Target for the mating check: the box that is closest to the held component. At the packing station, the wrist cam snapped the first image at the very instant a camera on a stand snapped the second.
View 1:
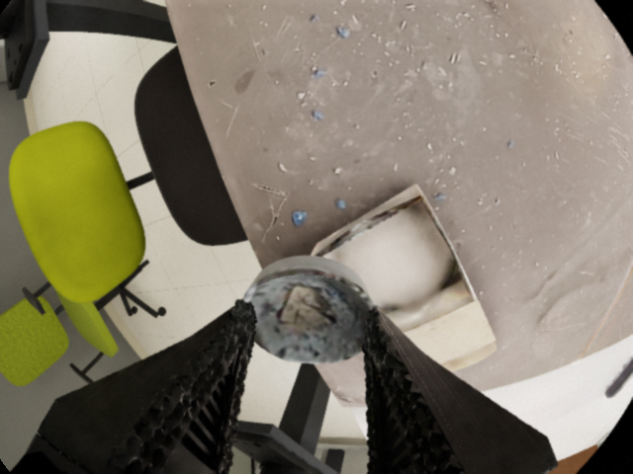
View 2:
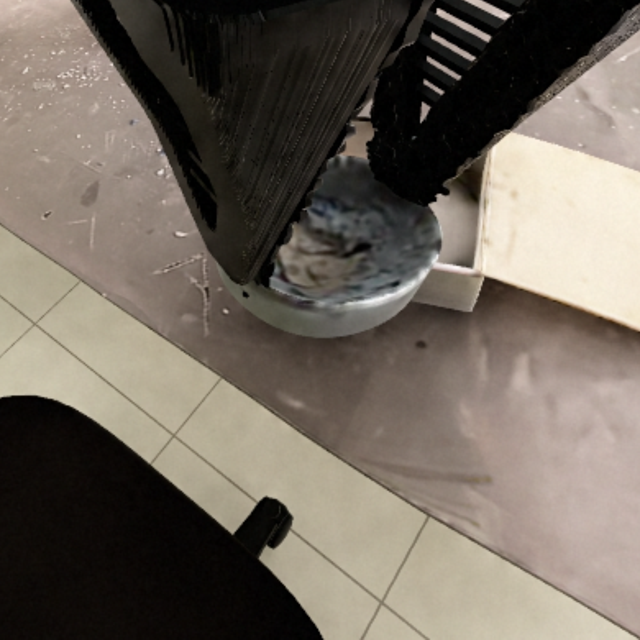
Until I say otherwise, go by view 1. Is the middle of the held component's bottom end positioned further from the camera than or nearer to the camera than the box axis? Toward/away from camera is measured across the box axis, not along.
further
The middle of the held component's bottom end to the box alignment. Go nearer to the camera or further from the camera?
nearer
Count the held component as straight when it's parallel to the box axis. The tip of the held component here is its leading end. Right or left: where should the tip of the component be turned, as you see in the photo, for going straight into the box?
right
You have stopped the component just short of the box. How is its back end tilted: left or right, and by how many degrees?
Right, 11°
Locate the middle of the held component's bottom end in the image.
x=309, y=304
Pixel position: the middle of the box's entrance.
x=396, y=285
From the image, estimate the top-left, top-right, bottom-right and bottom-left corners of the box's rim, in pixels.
x=307, y=264, x=422, y=198, x=475, y=302, x=374, y=344
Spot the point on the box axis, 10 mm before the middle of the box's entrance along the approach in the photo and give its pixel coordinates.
x=396, y=301
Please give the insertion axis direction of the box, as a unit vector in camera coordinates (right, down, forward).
[0.23, -0.43, 0.87]
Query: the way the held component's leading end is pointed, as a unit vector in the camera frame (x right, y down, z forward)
[0.04, -0.44, 0.90]
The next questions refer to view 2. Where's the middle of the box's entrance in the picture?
x=388, y=181
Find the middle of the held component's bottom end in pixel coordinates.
x=316, y=259
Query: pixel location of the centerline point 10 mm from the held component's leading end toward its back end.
x=321, y=230
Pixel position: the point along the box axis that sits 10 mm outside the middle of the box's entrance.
x=390, y=154
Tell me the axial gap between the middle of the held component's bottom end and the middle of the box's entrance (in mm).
5.0
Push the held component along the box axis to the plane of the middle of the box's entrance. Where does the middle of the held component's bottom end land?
x=317, y=271
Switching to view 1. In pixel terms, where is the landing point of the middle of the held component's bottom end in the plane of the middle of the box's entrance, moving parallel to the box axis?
x=312, y=297
